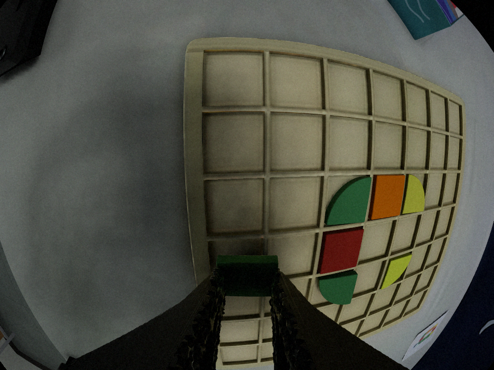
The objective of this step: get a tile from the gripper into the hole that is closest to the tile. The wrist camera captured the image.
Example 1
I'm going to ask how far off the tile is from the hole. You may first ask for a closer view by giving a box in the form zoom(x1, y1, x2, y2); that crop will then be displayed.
zoom(180, 210, 310, 340)
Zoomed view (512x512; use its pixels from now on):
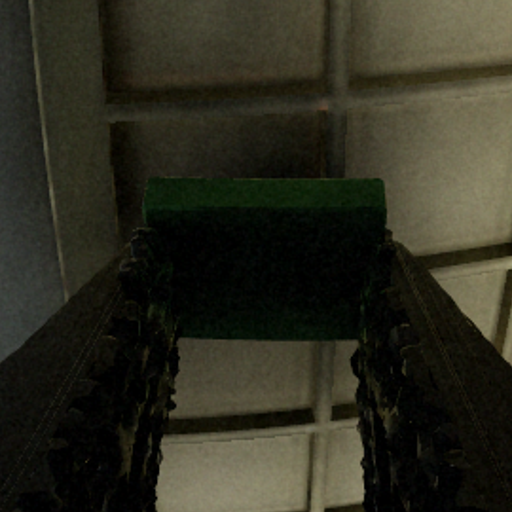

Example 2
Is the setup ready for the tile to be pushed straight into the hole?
Not yet. Tilt the tile's tail end 11° right and 14° toward the camera, pivoting on its leading end. Move the tile 5 mm left. Then push it straight in.

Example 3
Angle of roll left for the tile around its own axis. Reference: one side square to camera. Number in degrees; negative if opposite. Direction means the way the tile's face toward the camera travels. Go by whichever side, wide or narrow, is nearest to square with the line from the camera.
+3

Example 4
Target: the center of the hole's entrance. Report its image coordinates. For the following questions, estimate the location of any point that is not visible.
(220, 210)

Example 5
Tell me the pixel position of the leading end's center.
(268, 251)

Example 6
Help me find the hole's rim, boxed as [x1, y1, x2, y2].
[104, 109, 328, 296]

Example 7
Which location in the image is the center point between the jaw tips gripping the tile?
(267, 273)

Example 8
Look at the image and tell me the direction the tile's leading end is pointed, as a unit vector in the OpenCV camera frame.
[0.04, -0.45, 0.89]

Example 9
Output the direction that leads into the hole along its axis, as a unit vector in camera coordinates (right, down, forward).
[-0.12, -0.20, 0.97]

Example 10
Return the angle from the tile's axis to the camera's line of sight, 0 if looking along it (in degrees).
51°

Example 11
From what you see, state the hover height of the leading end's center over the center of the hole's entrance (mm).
10 mm

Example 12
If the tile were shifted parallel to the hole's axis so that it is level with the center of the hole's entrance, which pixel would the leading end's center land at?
(258, 206)
